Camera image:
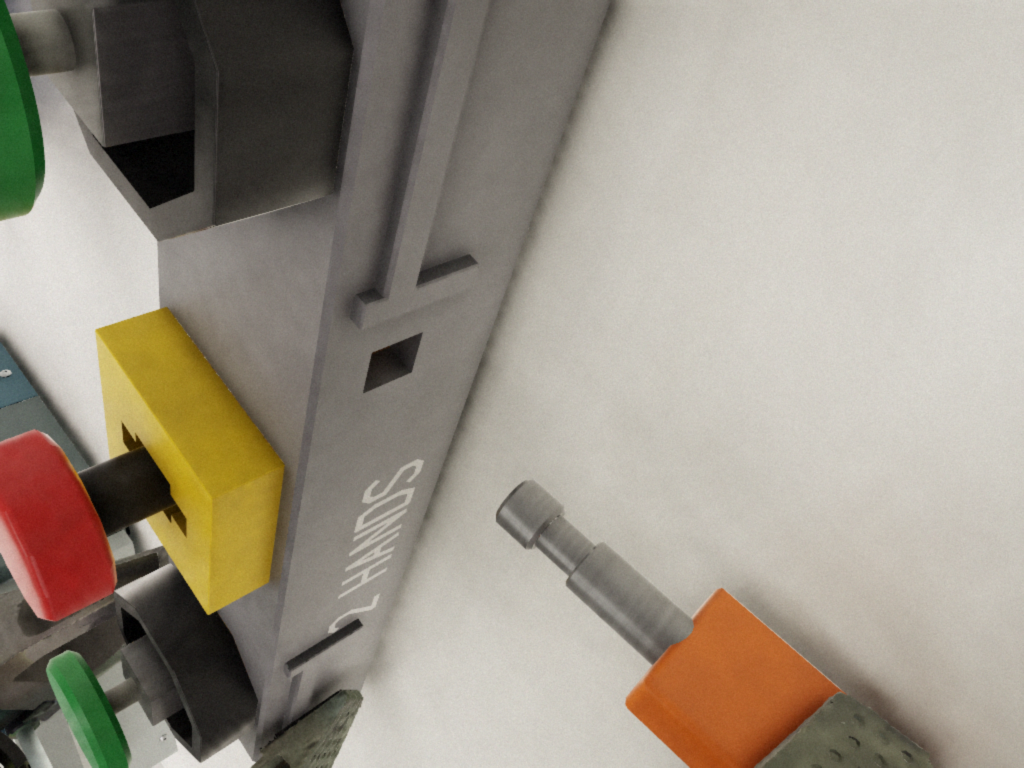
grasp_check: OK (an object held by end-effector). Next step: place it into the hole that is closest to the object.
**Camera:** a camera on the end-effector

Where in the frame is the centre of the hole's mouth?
(392, 362)
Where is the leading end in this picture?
(512, 498)
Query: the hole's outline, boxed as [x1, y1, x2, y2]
[362, 331, 422, 393]
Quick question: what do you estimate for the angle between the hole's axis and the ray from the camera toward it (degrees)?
62°
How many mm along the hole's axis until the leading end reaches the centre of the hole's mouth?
29 mm
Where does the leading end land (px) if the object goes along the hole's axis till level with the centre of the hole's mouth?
(392, 361)
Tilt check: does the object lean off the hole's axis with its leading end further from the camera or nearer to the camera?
nearer
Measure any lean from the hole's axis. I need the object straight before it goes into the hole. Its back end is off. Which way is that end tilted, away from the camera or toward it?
Away from the camera.
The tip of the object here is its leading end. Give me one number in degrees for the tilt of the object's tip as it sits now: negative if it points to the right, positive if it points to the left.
+7°
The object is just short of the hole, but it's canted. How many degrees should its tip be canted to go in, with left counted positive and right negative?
-7°
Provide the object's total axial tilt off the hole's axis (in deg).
8°
